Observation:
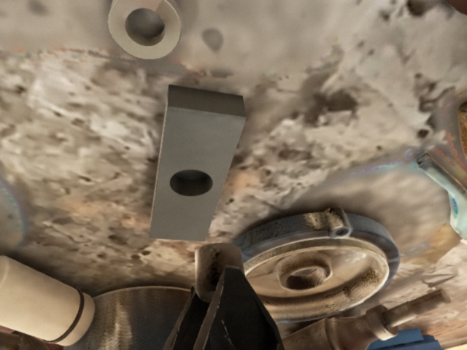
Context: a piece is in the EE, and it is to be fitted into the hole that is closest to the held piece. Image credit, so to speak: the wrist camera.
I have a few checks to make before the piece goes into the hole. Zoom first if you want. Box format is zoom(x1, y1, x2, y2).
zoom(120, 150, 310, 340)
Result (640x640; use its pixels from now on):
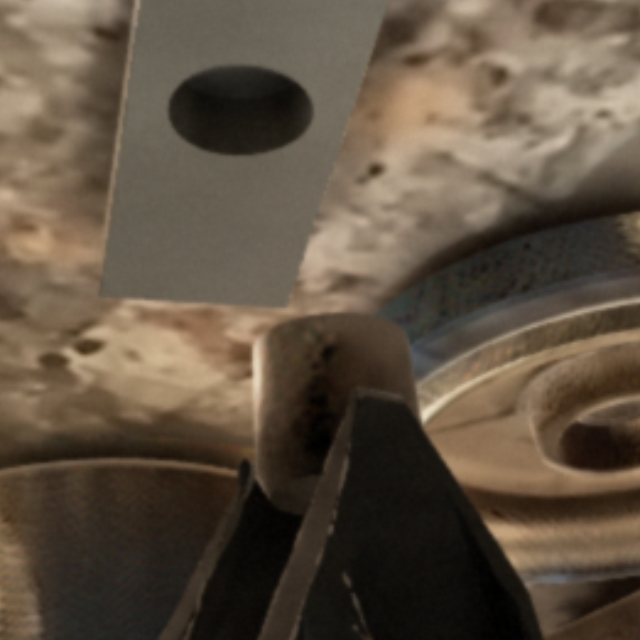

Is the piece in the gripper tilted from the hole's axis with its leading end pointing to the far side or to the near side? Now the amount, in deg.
near side, 6°

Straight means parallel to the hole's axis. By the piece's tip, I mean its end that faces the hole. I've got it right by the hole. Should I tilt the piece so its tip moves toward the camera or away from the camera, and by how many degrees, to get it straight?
Tip away from the camera, 6°

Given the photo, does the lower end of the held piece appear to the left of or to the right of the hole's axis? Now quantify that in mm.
right, 9 mm

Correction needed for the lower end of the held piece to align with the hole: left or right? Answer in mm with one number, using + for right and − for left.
-9

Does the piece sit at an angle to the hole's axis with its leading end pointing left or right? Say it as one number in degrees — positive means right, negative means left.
0
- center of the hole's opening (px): (241,112)
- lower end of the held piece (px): (331,347)
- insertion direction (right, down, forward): [-0.09, -0.73, 0.68]
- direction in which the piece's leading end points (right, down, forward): [-0.09, -0.80, 0.60]
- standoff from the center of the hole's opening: 35 mm
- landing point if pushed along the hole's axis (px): (315,109)
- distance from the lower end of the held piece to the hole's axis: 9 mm
